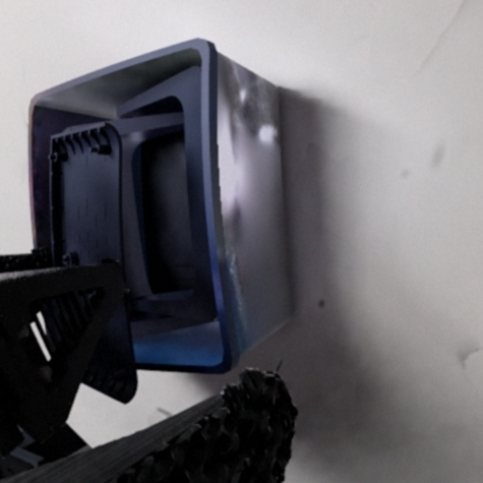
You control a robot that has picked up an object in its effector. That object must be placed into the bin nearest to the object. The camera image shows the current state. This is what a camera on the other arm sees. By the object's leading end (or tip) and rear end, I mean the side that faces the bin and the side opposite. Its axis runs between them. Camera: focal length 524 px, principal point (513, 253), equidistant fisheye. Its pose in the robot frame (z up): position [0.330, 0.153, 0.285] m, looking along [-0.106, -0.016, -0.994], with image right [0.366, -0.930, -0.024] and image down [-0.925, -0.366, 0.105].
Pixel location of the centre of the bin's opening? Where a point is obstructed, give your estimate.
(107, 218)
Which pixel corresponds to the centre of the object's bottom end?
(92, 261)
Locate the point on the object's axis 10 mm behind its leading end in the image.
(77, 263)
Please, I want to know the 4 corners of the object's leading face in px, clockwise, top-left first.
(63, 150), (123, 138), (140, 386), (77, 358)
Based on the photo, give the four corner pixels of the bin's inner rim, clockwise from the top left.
(32, 101), (205, 44), (228, 366), (54, 357)
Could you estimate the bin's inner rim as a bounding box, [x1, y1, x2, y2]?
[32, 44, 228, 366]
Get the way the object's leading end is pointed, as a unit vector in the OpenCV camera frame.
[0.27, -0.11, 0.96]
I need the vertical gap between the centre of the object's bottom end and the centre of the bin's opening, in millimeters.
15.4
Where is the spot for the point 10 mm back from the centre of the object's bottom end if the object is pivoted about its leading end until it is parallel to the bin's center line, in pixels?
(79, 263)
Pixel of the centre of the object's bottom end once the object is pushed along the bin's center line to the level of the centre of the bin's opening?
(110, 257)
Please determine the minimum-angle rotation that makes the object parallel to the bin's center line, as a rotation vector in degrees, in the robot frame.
[13, 6, 0]
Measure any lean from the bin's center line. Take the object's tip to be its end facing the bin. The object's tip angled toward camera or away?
toward
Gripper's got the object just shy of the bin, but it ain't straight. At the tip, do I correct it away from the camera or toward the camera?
Away
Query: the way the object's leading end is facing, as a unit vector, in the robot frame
[0.10, -0.23, -0.97]
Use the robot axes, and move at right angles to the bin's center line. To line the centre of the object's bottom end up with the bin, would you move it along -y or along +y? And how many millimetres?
9.2 mm +y
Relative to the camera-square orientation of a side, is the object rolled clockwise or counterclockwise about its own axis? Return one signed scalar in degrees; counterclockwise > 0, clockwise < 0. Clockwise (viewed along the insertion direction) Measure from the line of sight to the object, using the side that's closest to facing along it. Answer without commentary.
-8
